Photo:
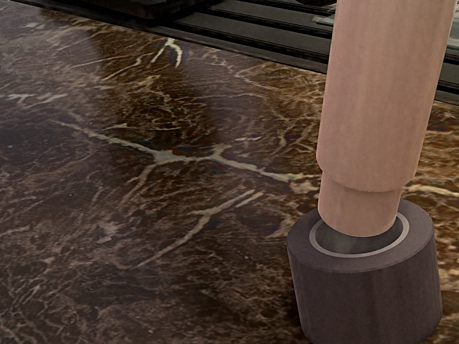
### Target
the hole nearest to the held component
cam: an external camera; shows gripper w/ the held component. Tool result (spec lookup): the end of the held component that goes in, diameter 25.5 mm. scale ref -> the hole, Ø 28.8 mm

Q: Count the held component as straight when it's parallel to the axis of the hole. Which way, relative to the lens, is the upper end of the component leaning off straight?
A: Toward the lens
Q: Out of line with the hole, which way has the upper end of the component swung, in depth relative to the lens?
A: Toward the lens
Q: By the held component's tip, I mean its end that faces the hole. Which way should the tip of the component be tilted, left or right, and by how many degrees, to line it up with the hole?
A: Right, 14.9 degrees
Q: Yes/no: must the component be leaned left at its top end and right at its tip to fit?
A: yes
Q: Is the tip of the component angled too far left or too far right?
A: Too far left
